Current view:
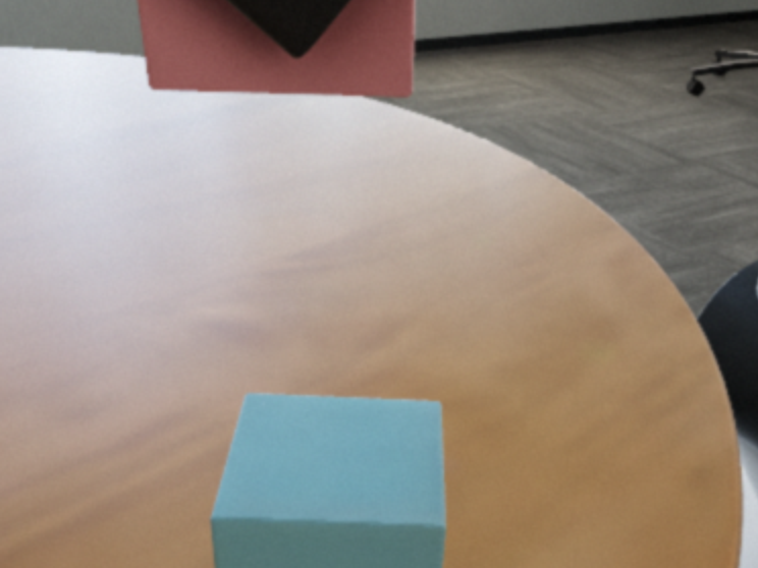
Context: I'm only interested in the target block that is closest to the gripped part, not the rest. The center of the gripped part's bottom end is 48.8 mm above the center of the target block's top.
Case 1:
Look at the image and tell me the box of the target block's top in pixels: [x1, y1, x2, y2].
[207, 390, 447, 528]

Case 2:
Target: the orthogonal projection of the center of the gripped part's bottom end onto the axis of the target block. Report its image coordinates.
[337, 103]

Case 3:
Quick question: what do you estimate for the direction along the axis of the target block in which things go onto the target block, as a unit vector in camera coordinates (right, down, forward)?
[-0.06, 0.83, 0.55]

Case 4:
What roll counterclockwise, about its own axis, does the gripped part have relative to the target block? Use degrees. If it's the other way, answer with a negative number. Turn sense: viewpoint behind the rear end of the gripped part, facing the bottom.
0

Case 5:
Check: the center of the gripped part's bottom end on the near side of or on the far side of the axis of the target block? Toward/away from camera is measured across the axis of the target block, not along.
far side

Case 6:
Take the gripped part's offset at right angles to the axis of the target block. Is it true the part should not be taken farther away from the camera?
Yes

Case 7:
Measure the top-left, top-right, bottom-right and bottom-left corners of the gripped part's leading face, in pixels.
[199, 31], [414, 37], [412, 99], [147, 91]

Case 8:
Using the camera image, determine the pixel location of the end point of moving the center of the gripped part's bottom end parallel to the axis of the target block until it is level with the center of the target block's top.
[302, 386]

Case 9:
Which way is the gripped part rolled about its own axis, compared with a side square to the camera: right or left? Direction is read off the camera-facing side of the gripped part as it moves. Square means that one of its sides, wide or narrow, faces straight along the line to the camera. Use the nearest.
left

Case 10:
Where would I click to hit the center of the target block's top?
[336, 453]

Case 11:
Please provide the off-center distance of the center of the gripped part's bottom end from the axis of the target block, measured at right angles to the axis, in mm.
18 mm
